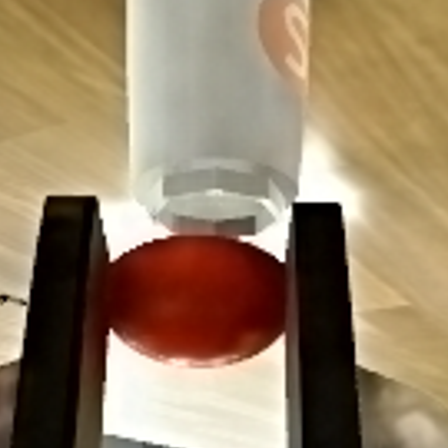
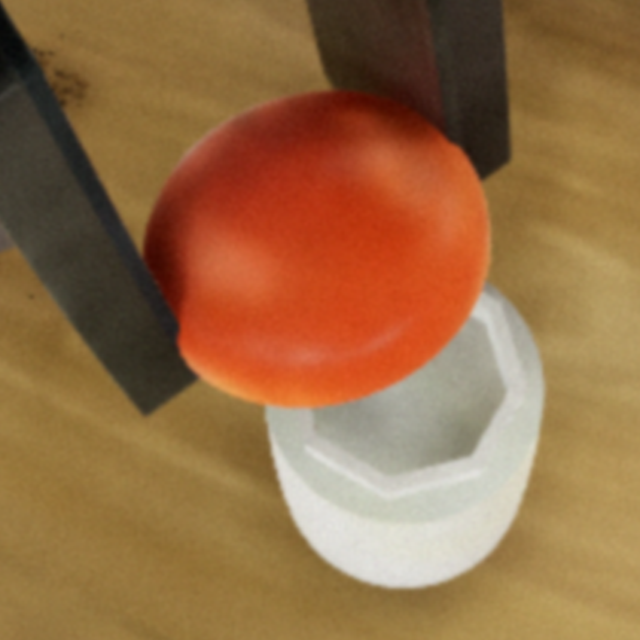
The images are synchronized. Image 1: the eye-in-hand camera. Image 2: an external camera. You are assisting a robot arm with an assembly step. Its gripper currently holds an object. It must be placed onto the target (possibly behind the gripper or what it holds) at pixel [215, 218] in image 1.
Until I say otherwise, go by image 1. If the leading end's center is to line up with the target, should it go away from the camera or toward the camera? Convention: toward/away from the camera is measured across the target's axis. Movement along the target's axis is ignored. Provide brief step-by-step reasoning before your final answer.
Image 1: leading end at [198, 288], target at [215, 218]
Image 2: leading end at [318, 254], target at [404, 371]
Let g be the gap along the axis, d the offset away from image 1's camera, and s the offset to the right in image 1
s ≈ -2.5 mm
In image 1 it looks 10.6 mm out along the axis: 0.93 g + 0.38 d = 10.6
In image 2 it looks 9.6 mm out along the axis: 0.29 g - 0.75 d + 0.59 s = 9.6
Solving: g = 15.1 mm, d = -8.9 mm
Answer: away

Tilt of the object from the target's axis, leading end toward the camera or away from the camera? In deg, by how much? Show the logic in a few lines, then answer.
If it were straight, the object would be seen about 73° from end-on
It's seen about 58° from end-on
Its back end leans 73 - 58 = 15° toward the camera, so its leading end points away from the camera
Answer: away, 15°

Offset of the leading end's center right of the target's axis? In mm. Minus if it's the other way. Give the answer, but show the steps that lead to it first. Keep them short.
Leading end at [198, 288], target at [215, 218]
Gap along the axis ≈ 15.1 mm
Pushed straight on, it lands at [200, 197]
Its miss has a component of 15.2 px left
Scale that way ≈ 6.11 px/mm
Offset = 15.2 / 6.11 = 2.5 mm
Answer: -2.5
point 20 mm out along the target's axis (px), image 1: [213, 334]
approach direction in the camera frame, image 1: [0.02, -0.94, 0.34]
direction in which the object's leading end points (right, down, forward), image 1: [0.01, -0.83, 0.56]
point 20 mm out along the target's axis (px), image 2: [406, 297]
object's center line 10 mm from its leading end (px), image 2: [292, 179]
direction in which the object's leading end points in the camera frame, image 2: [0.02, 0.58, 0.81]
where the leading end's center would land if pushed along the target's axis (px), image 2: [329, 315]

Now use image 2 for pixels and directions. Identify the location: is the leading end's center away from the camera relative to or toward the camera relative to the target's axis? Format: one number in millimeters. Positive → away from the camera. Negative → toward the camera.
6.4

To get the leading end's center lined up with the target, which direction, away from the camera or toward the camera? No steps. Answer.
toward

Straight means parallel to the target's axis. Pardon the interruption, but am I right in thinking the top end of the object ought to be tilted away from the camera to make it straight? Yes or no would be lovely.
No

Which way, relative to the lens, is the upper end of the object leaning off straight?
Away from the lens
